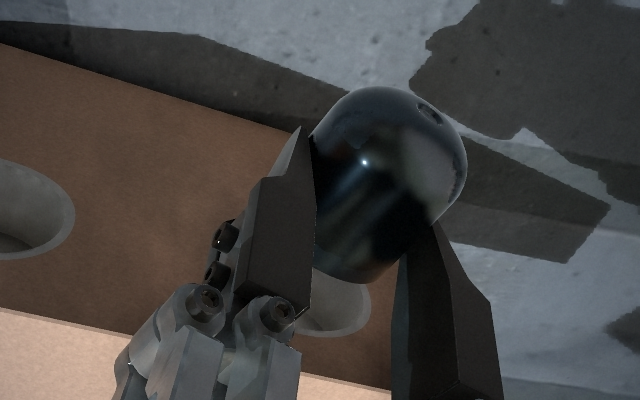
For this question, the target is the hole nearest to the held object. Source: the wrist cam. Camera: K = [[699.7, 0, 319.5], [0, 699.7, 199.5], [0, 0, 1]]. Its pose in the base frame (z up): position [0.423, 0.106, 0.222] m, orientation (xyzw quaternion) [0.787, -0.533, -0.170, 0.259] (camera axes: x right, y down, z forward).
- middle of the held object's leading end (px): (325, 231)
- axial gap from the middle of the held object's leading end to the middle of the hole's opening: 15.0 mm
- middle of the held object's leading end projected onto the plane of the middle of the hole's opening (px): (303, 272)
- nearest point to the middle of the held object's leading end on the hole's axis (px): (318, 240)

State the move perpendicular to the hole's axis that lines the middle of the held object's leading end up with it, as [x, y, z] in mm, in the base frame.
[0.0, 1.9, 4.3]

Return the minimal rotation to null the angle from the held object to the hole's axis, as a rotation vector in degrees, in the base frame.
[0, 2, 12]

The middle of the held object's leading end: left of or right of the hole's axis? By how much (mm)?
0.5 mm right

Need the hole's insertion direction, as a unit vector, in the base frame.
[-1.00, 0.00, 0.00]

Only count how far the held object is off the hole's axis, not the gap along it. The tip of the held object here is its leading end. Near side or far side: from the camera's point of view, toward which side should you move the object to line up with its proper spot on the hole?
Near side
